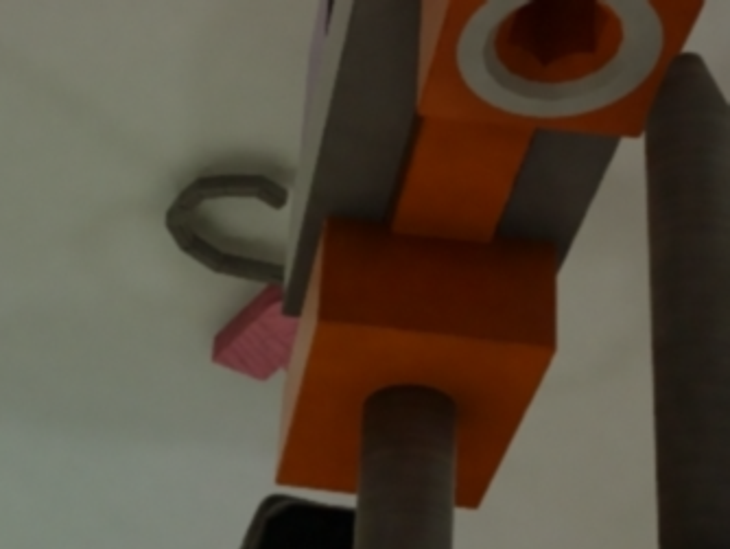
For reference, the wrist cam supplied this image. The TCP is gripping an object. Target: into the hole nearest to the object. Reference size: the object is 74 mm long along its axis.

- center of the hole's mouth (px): (558, 49)
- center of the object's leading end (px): (685, 56)
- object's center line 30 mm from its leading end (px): (701, 449)
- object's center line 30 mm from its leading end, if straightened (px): (702, 401)
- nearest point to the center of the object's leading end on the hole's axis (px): (558, 78)
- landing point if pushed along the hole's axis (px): (683, 27)
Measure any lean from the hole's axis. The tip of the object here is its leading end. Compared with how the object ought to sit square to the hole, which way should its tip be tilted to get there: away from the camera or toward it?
Away from the camera
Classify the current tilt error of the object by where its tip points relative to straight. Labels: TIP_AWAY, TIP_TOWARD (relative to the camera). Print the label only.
TIP_TOWARD
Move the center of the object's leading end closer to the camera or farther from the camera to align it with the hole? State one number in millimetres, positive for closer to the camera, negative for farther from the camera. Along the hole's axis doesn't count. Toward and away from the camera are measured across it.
-0.8
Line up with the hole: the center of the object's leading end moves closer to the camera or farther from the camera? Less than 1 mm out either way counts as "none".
none
